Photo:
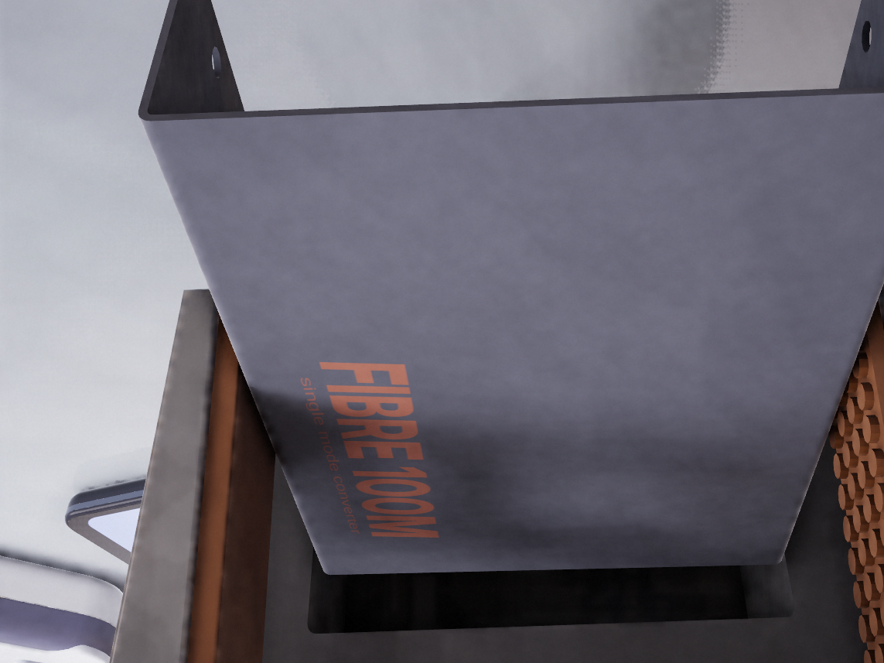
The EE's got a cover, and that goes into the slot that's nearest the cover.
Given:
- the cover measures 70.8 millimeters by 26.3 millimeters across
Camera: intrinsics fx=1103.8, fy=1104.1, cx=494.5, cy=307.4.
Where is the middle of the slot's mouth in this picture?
(545, 532)

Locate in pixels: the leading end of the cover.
(548, 493)

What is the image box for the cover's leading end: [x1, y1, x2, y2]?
[321, 416, 783, 575]

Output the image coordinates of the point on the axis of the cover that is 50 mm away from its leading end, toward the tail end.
(544, 302)

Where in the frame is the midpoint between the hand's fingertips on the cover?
(541, 244)

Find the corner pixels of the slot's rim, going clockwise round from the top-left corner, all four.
(320, 456), (763, 440), (796, 616), (306, 634)

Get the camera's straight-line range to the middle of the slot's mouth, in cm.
18.3 cm

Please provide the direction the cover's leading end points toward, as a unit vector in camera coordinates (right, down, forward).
[0.05, 0.61, 0.79]

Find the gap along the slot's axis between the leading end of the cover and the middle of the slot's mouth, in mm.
5.1 mm

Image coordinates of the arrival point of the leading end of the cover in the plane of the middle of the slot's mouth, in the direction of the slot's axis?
(548, 507)

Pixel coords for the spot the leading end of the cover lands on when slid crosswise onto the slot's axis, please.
(545, 518)

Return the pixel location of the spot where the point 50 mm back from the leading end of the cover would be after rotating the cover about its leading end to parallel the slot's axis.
(550, 309)

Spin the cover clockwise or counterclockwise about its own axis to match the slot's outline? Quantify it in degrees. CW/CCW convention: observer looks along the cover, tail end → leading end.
counterclockwise, 1 degree

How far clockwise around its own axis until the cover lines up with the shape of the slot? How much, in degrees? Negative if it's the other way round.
-1

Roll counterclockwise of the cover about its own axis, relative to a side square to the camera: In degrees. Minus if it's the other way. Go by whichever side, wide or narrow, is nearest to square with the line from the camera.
1

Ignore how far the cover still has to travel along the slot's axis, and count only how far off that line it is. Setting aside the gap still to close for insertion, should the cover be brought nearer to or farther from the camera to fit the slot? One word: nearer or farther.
nearer

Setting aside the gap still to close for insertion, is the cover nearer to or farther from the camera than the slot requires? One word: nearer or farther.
farther

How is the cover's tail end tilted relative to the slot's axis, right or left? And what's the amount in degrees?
left, 1 degree

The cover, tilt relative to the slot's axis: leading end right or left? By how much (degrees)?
right, 1 degree

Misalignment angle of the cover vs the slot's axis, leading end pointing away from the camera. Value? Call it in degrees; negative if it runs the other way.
-1

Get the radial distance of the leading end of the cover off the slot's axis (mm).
4.5 mm
